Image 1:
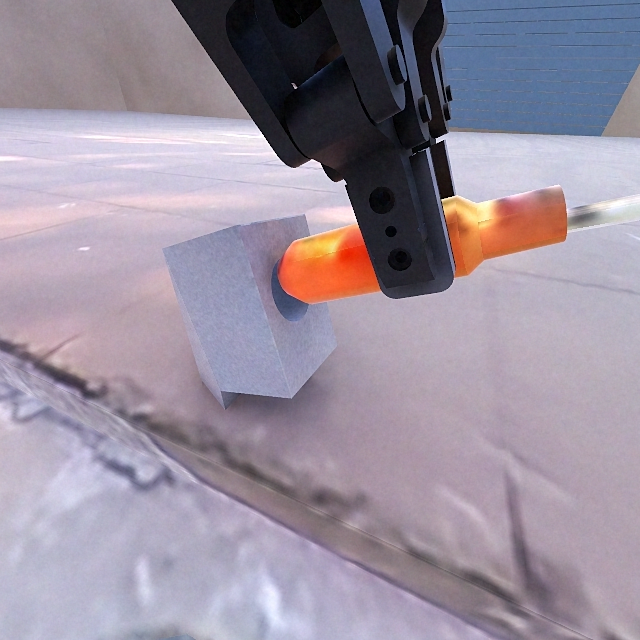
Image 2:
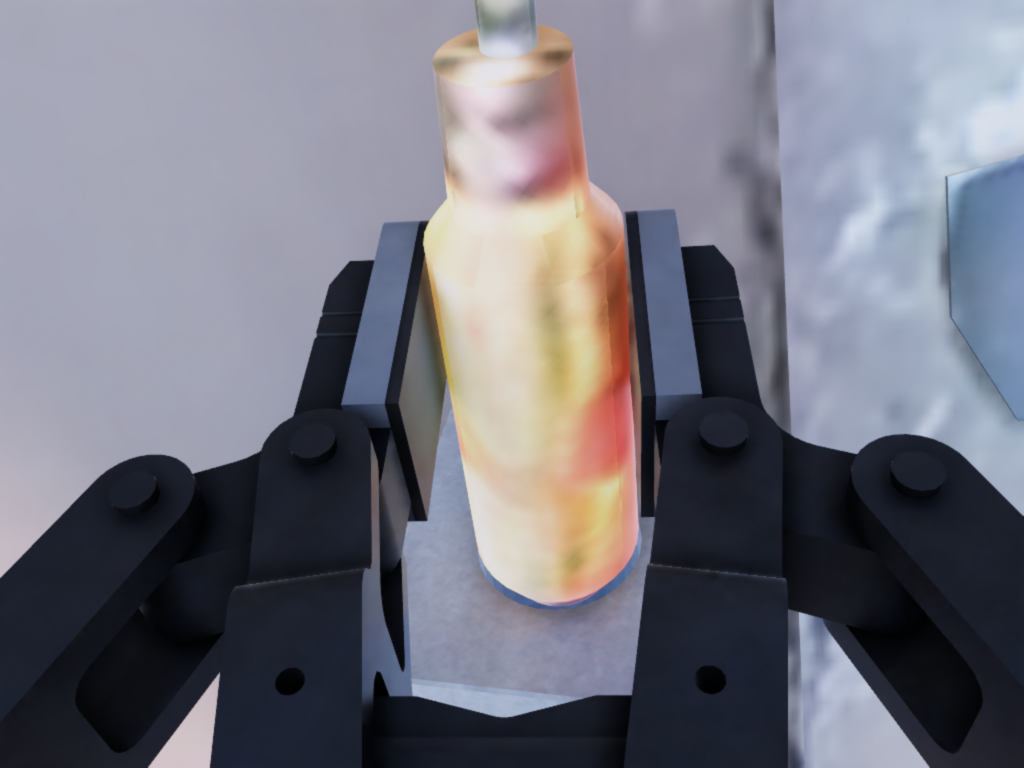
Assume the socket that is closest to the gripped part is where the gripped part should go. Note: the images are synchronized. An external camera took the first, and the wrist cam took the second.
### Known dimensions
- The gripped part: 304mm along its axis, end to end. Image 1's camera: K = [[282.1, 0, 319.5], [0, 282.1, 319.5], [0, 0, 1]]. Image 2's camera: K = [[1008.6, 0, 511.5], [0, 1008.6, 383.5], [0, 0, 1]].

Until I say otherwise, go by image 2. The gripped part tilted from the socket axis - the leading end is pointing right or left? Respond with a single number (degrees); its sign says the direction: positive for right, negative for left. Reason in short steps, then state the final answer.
Leading end at [560, 562]
50 mm back along its center line: [538, 353]
If it were straight, that would be at [529, 343]
The difference has a component of 8.0 px right
At about 6.86 px/mm, that's 8.0 / 6.86 = 1.2 mm
Its rear end leans asin(1.2 / 50) = 1° that way, so its leading end points left
=> -1

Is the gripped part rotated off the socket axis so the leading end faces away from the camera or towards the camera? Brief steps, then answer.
If it were straight, the gripped part would be seen about 40° from end-on
It's seen about 37° from end-on
Its rear end leans 40 - 37 = 3° towards the camera, so its leading end points away from the camera
=> away

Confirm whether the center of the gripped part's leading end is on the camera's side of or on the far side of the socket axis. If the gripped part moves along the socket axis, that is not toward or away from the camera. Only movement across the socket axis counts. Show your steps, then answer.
Image 2: leading end at [560, 562], socket at [558, 540]
Image 1: leading end at [290, 275], socket at [292, 289]
Let g be the gap along the axis, d the offset away from image 2's camera, and s the offset to the right in image 2
s ≈ -0.3 mm
In image 2 it looks -3.9 mm out along the axis: 0.66 g + 0.76 d = -3.9
In image 1 it looks -6.3 mm across the axis (down is positive): 0.88 d + 0.48 s = -6.3
Solving: g = 2.1 mm, d = -7.0 mm
=> camera's side

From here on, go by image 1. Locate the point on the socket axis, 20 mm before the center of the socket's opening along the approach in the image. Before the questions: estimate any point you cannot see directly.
[328, 284]

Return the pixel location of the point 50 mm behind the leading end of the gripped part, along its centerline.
[396, 253]

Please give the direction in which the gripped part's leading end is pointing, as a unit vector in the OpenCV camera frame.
[-0.83, 0.08, 0.55]

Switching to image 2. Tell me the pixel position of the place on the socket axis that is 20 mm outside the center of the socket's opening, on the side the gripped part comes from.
[548, 464]

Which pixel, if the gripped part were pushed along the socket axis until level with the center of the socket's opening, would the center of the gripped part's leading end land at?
[561, 570]

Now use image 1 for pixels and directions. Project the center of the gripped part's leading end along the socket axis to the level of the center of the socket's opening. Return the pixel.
[286, 276]
